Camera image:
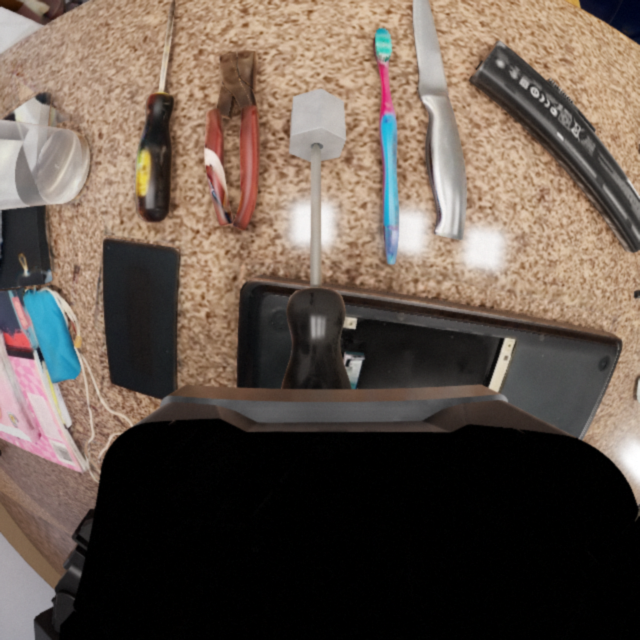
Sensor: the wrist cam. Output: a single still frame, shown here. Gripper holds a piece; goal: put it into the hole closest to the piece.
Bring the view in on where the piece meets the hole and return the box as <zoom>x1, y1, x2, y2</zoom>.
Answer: <zoom>250, 120, 350, 220</zoom>
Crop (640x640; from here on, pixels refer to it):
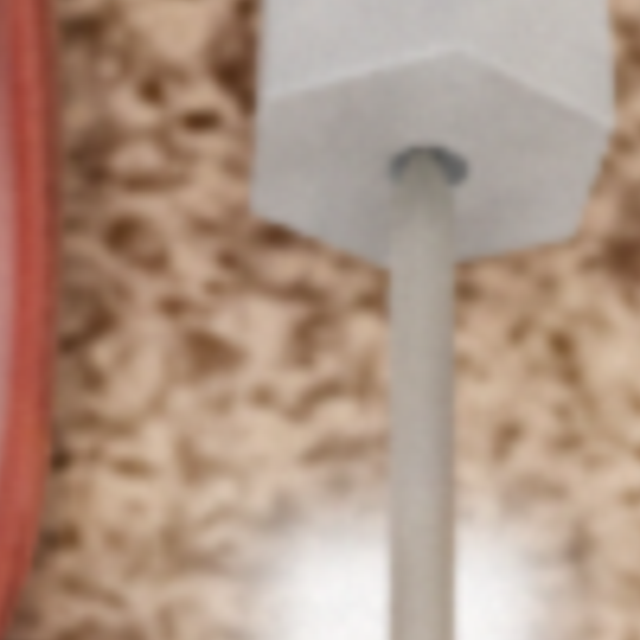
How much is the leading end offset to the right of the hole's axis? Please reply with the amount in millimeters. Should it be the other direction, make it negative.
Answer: -0.4
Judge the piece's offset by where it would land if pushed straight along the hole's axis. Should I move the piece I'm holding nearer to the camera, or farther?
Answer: I should move it farther.
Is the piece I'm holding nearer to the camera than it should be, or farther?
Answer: It's nearer than it should be.
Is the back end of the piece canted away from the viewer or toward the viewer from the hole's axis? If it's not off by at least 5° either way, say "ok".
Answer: ok
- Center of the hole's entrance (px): (427, 170)
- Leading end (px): (422, 151)
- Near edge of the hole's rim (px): (427, 145)
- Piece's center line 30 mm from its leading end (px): (423, 467)
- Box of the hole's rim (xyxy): [386, 145, 468, 193]
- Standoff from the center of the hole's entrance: 0.7 mm
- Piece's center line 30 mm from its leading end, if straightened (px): (423, 462)
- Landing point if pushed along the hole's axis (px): (422, 145)
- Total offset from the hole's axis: 3.4 mm
